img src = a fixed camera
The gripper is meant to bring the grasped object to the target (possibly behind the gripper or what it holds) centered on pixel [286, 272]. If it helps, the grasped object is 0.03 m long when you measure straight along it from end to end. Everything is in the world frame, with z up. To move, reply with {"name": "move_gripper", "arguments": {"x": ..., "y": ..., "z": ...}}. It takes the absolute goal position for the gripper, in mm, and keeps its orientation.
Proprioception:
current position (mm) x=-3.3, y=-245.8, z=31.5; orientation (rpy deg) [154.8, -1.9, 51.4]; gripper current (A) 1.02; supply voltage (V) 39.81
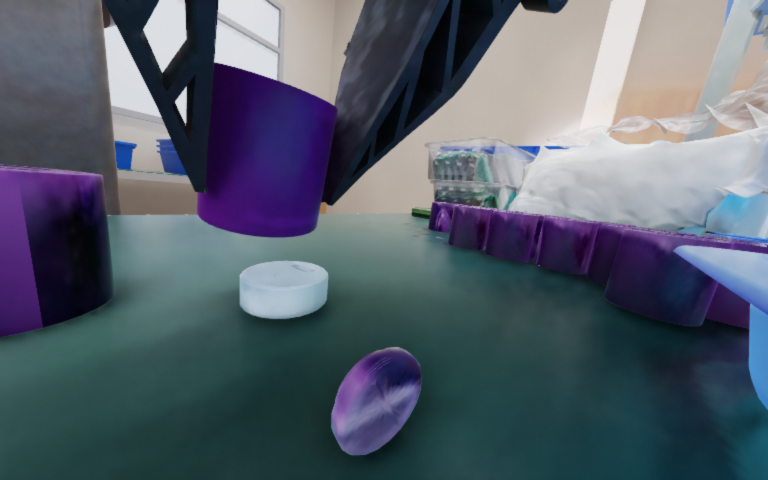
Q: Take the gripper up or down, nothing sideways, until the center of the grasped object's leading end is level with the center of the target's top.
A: {"name": "move_gripper", "arguments": {"x": -3.3, "y": -245.8, "z": 16.4}}
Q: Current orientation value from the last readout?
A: [154.8, -1.9, 51.4]
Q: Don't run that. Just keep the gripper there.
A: {"name": "move_gripper", "arguments": {"x": -3.3, "y": -245.8, "z": 31.5}}
